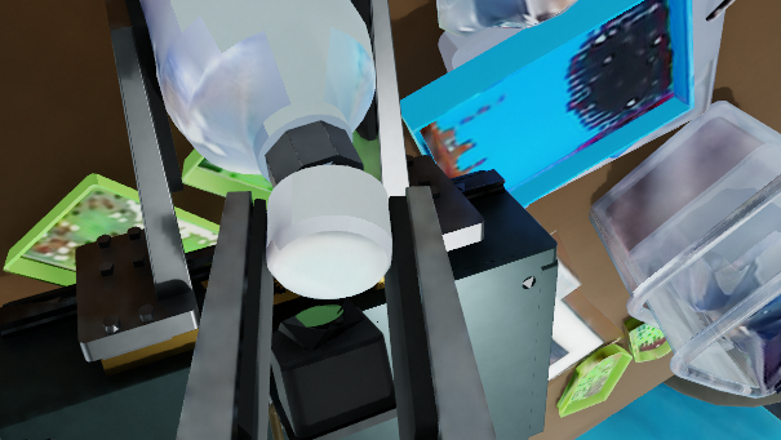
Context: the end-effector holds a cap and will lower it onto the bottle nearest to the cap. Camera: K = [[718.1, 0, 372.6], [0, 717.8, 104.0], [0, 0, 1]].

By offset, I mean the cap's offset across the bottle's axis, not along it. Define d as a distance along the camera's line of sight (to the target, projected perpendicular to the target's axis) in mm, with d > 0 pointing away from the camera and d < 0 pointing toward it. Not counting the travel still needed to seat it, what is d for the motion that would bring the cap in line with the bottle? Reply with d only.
-1.1

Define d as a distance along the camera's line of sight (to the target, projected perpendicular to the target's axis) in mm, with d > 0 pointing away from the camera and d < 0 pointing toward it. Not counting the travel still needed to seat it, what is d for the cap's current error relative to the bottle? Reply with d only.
1.1

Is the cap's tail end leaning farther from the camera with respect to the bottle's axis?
No

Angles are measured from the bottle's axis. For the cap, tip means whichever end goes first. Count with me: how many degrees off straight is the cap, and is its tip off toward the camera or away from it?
6 degrees, away from the camera.

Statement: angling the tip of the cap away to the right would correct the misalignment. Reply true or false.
false

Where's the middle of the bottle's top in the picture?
(323, 189)

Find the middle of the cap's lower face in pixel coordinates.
(328, 206)

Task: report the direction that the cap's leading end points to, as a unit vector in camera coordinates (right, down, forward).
[-0.08, -0.67, 0.74]

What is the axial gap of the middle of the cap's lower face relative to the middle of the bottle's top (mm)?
3.4 mm

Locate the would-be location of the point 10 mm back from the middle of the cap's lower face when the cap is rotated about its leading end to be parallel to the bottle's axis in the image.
(348, 249)

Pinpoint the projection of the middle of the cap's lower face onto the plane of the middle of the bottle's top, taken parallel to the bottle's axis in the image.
(322, 193)

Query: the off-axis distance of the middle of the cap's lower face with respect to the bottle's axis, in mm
1.2 mm
